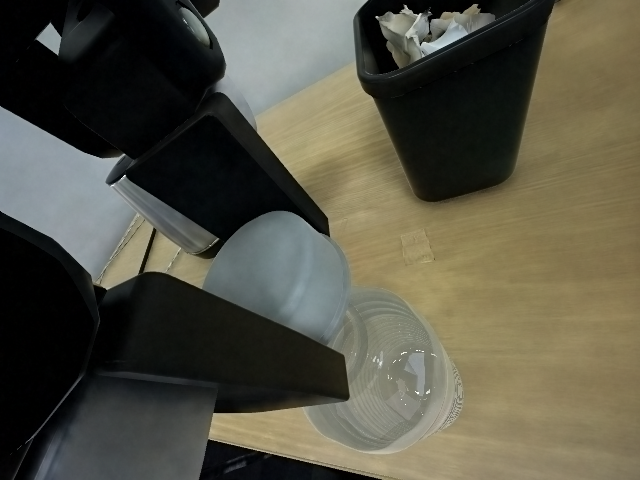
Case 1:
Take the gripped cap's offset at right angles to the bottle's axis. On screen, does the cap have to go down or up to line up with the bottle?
Down

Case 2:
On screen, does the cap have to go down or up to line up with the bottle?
Down

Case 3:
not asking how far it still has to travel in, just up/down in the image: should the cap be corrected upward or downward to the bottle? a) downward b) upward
a

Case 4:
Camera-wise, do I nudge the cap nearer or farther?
farther

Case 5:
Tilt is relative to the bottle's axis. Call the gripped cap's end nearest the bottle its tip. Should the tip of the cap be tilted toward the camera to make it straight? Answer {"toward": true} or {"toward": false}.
{"toward": false}

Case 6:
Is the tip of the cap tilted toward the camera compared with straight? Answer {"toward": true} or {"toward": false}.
{"toward": true}

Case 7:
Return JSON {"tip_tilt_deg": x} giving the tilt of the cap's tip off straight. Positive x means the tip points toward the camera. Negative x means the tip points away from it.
{"tip_tilt_deg": 3.4}
